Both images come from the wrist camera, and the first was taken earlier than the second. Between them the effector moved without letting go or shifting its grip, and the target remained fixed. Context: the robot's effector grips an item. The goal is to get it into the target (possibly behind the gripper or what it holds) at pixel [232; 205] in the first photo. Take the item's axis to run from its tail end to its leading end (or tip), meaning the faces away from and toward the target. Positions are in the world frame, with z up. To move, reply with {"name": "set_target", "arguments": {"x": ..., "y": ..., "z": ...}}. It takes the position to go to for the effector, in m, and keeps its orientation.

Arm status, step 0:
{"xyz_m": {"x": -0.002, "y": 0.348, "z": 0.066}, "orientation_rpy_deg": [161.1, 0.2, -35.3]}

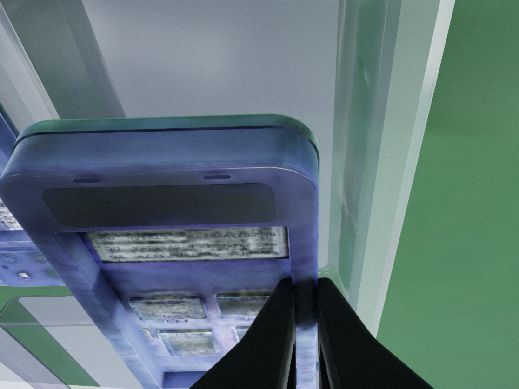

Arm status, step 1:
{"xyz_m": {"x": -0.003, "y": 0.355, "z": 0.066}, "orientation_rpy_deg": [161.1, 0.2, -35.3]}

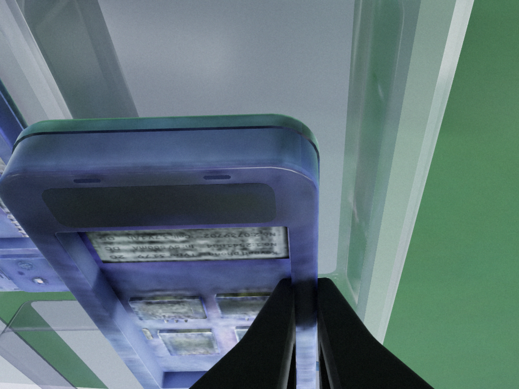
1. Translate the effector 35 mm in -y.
{"name": "set_target", "arguments": {"x": -0.003, "y": 0.320, "z": 0.066}}

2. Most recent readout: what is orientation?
[161.1, 0.2, -35.3]

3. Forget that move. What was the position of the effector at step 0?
{"x": -0.002, "y": 0.348, "z": 0.066}
